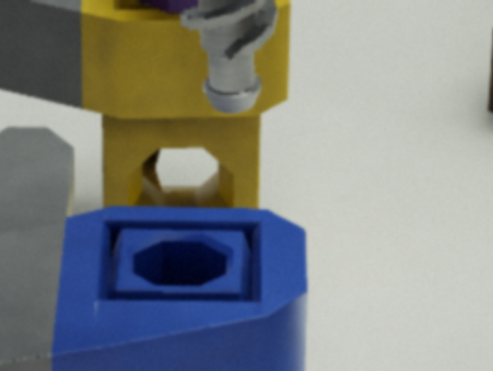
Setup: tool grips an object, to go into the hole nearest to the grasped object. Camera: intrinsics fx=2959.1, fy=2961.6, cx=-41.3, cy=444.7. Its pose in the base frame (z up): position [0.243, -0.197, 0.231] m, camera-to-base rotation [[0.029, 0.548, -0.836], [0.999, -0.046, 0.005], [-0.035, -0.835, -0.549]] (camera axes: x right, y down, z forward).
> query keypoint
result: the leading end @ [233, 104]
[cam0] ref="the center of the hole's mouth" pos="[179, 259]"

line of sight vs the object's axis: 60.4°

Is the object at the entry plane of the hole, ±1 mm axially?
no
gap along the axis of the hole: 2.52 cm
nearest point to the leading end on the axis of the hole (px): [180, 79]
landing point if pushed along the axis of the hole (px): [230, 286]

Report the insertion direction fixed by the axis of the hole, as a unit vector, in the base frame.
[0.00, 0.00, -1.00]

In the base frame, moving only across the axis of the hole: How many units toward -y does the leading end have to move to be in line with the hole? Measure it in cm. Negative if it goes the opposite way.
0.56

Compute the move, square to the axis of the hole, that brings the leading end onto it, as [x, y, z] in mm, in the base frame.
[-7.4, -5.6, 0.0]

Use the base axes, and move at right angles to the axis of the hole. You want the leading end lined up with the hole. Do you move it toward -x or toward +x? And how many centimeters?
-x, 0.74 cm

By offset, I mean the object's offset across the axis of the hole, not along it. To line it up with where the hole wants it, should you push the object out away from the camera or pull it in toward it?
Push out

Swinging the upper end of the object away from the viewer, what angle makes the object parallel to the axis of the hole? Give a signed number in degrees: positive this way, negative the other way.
2.8

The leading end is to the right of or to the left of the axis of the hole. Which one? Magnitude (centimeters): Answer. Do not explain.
right, 0.64 cm

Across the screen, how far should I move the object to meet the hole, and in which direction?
6.4 mm to the left

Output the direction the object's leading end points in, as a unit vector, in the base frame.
[-0.04, 0.06, -1.00]
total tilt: 4.4°
